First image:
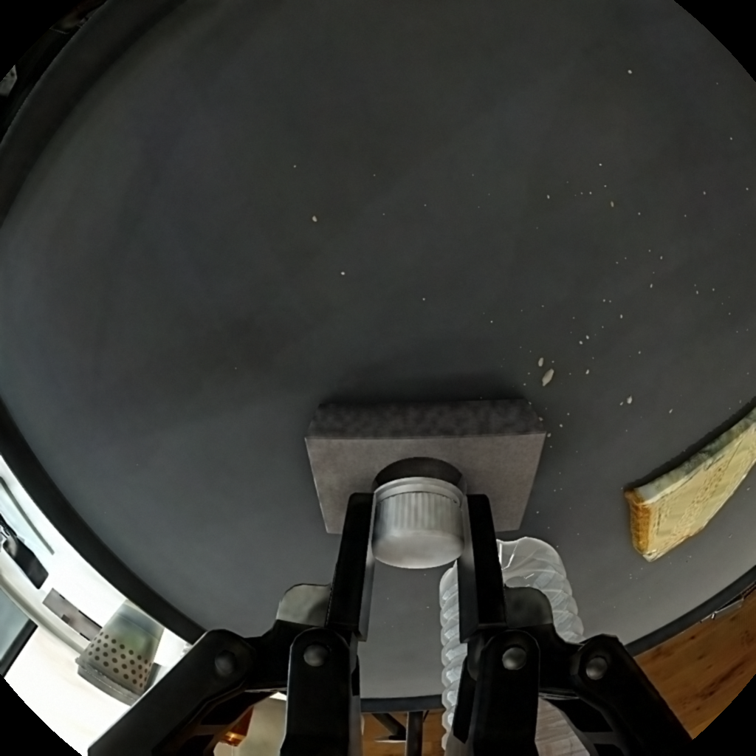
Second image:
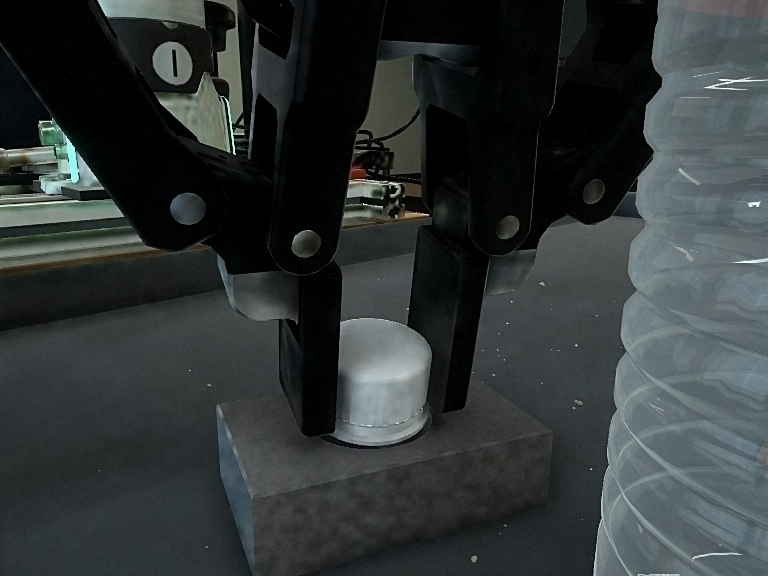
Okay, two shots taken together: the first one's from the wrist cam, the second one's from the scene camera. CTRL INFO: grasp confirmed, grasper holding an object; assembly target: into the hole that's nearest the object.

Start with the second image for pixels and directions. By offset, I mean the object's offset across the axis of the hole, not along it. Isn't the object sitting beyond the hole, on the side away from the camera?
No
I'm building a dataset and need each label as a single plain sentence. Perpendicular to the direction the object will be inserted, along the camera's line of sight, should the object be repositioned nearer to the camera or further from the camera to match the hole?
It should be repositioned further from the camera.
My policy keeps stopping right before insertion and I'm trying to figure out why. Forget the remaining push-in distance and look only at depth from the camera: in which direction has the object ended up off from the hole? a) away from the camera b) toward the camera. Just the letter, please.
b
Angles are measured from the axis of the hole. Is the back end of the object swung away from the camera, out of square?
No
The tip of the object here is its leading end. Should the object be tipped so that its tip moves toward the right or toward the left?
Its tip should move toward the right.
